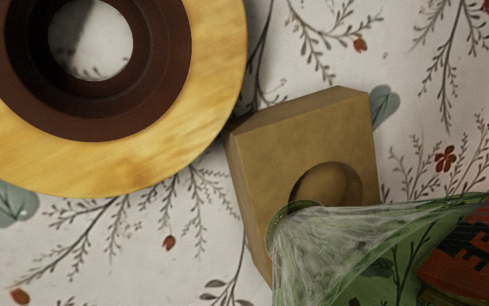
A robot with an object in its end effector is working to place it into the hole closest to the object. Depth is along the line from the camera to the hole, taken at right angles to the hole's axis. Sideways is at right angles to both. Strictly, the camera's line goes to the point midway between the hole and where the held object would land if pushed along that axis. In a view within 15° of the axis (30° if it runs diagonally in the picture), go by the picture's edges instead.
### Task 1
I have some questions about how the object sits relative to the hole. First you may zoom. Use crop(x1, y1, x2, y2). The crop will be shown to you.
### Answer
crop(240, 76, 470, 306)
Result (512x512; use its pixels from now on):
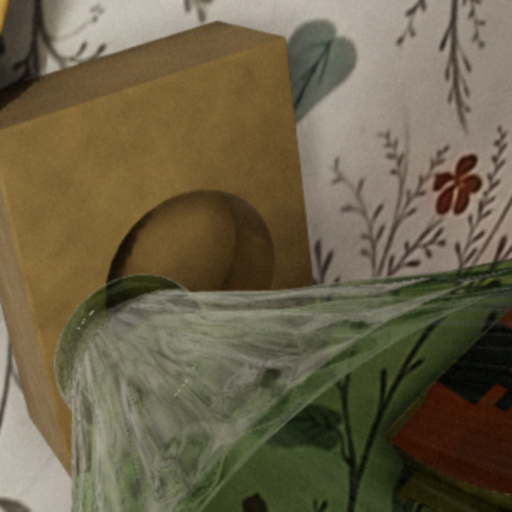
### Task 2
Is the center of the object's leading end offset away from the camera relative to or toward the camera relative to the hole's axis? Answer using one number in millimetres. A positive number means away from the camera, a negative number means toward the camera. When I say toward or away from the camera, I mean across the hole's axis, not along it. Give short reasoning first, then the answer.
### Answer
Leading end at (129, 349), hole at (192, 281)
Gap along the axis ≈ 5.3 mm
Pushed straight in, it lands at (116, 337)
Its miss has a component of 20.7 px toward the camera
Scale that way ≈ 4.35 px/mm
Offset = 20.7 / 4.35 = 4.8 mm
Final answer: -4.8
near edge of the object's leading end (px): (75, 305)
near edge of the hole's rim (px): (132, 226)
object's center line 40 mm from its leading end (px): (254, 475)
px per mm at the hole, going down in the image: 5.3
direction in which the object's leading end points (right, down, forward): [-0.33, -0.27, 0.91]
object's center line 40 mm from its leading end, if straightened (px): (255, 476)
